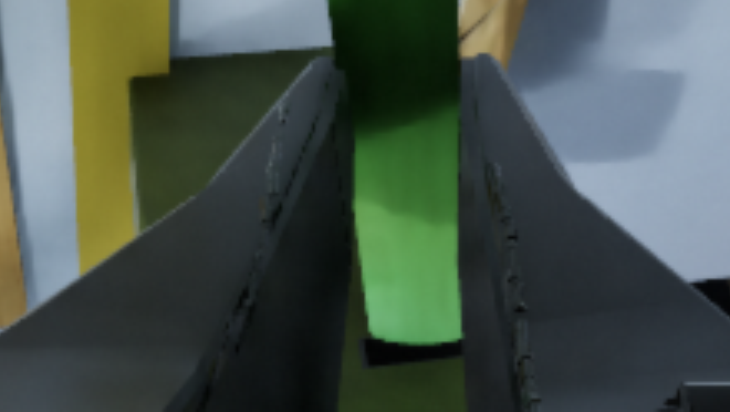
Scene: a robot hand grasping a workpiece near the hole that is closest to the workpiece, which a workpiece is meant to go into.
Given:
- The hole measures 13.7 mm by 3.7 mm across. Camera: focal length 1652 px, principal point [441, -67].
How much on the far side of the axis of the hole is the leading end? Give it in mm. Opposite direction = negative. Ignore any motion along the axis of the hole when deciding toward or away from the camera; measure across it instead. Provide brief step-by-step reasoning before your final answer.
Leading end at [420, 336], hole at [419, 346]
Gap along the axis ≈ 3.8 mm
Pushed straight in, it lands at [416, 349]
Its miss has a component of 3.6 px to the near side
Scale that way ≈ 7.57 px/mm
Offset = 3.6 / 7.57 = 0.5 mm
=> -0.5

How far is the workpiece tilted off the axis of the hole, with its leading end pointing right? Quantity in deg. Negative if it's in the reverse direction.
7

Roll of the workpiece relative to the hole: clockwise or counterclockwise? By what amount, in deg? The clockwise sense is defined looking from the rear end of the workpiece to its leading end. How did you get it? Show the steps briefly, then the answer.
Across its leading end, its midline runs from [383, 336] to [456, 336]
Matched to the hole, that would run from [384, 343] to [456, 330]
So it's rolled about 10° clockwise
=> Clockwise, 10°

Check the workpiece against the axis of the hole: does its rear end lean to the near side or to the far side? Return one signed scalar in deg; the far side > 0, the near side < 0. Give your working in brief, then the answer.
Leading end at [420, 336]
50 mm back along its center line: [407, 164]
If it were straight, that would be at [486, 125]
The difference has a component of 56.8 px to the near side
At about 8.85 px/mm, that's 56.8 / 8.85 = 6.4 mm
Its rear end leans asin(6.4 / 50) = 7° that way, so its leading end points to the far side
=> -7
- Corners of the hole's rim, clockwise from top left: [363, 339], [470, 327], [476, 354], [367, 367]
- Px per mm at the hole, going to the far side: 7.6
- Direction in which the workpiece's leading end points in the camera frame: [0.01, 0.54, 0.84]
